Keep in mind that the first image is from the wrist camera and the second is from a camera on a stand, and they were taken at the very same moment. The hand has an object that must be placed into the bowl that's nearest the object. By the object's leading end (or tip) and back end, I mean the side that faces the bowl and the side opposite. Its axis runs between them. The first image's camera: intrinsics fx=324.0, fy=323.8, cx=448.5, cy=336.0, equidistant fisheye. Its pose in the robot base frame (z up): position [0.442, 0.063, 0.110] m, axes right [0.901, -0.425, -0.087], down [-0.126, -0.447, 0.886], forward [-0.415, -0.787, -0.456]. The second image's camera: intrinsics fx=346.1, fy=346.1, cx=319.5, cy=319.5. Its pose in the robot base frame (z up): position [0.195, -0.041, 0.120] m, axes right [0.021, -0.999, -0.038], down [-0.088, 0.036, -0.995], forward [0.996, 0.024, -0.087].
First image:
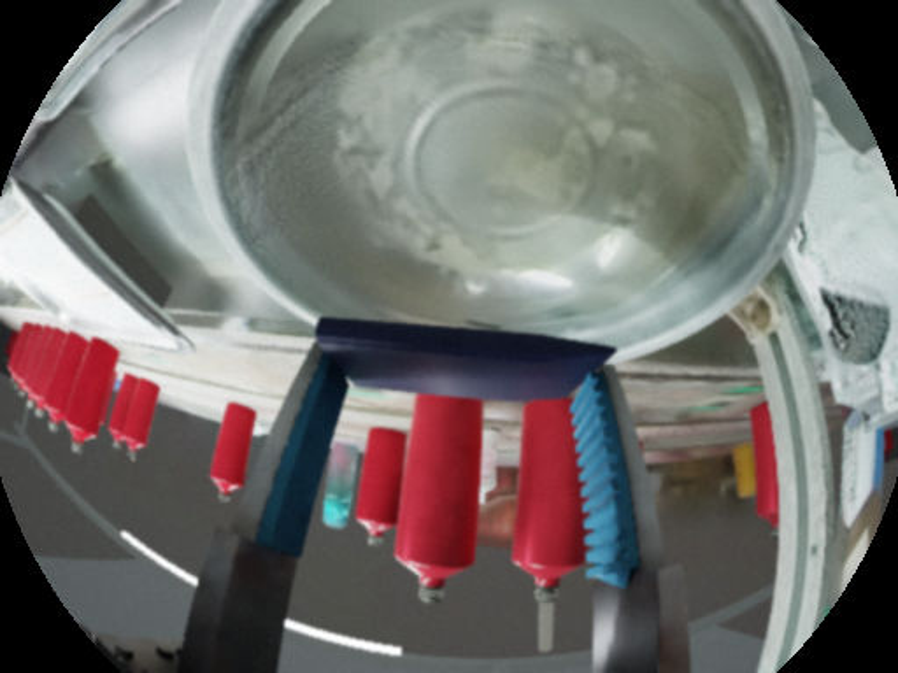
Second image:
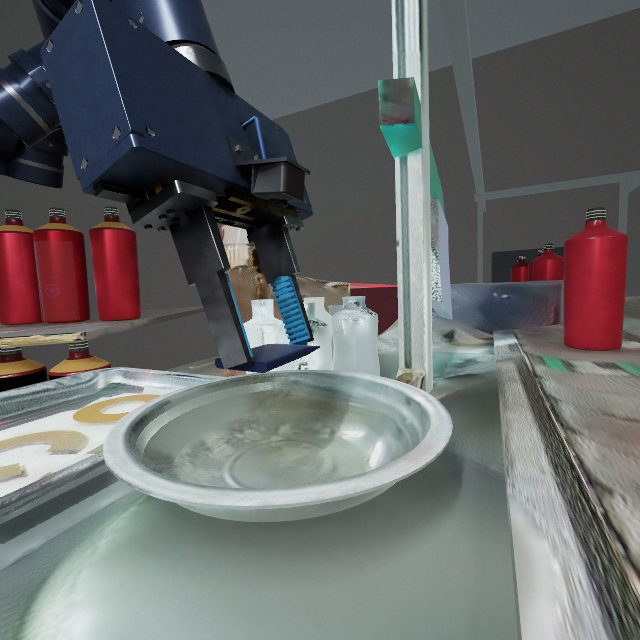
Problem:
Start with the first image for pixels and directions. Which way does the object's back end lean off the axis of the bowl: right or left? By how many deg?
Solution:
1° left
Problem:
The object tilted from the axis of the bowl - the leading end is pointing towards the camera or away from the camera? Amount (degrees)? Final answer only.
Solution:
1° towards
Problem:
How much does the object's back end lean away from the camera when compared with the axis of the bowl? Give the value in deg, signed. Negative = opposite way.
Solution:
1
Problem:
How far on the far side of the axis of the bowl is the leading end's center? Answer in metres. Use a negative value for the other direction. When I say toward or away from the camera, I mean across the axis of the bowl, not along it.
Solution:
-0.0030
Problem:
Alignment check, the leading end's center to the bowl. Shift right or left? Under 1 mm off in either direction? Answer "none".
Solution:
Right
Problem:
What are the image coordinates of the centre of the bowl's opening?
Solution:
[505, 258]
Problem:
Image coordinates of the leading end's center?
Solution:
[452, 356]
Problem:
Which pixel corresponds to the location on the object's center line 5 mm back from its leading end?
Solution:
[450, 375]
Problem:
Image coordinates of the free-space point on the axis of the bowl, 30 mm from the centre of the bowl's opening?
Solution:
[505, 343]
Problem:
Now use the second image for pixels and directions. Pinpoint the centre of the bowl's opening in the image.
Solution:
[287, 409]
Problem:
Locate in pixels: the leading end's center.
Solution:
[269, 359]
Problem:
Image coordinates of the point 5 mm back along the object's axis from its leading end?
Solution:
[269, 351]
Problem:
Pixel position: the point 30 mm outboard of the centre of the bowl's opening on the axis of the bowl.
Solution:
[285, 364]
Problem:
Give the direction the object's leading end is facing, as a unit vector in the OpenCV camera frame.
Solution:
[0.03, 0.99, 0.10]
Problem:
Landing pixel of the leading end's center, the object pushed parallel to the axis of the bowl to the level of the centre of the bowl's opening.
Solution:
[272, 415]
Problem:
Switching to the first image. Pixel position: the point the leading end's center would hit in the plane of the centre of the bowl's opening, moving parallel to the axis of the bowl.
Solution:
[461, 249]
